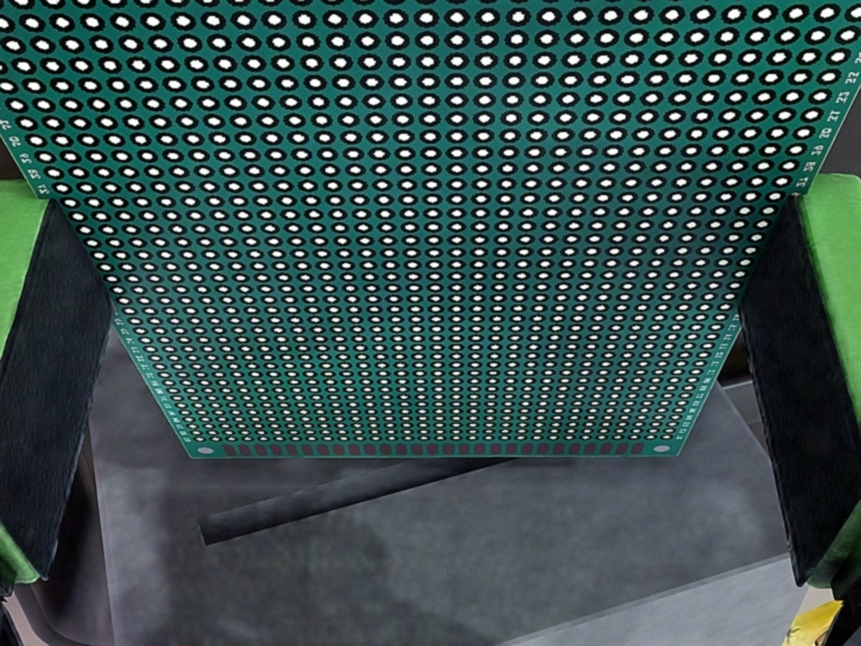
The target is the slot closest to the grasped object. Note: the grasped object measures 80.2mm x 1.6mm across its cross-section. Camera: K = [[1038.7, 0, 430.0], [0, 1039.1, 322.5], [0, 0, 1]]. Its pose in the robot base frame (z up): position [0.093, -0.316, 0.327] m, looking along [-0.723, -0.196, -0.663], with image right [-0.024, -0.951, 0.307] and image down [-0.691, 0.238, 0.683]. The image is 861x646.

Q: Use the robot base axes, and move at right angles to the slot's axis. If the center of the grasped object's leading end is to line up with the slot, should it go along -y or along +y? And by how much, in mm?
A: 2 mm -y
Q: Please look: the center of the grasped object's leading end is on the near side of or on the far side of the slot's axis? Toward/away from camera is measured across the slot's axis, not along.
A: Near side
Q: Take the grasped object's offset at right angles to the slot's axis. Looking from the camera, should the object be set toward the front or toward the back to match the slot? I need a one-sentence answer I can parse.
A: It should be set toward the back.
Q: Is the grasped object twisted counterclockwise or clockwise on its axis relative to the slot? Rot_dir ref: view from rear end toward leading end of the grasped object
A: Clockwise
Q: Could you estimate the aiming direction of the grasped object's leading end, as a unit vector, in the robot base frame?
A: [-0.97, -0.07, -0.24]
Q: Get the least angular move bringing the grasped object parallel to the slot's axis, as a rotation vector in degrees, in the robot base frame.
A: [0, 14, -4]
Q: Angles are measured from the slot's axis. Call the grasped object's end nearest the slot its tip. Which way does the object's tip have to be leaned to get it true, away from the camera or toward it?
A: Toward
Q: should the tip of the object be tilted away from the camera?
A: no
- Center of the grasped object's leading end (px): (433, 452)
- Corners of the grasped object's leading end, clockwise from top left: (192, 449), (676, 447), (677, 456), (191, 458)
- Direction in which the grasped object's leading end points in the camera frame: [0.02, 0.49, 0.87]
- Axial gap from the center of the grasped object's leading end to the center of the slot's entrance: 14 mm
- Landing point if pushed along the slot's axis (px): (434, 502)
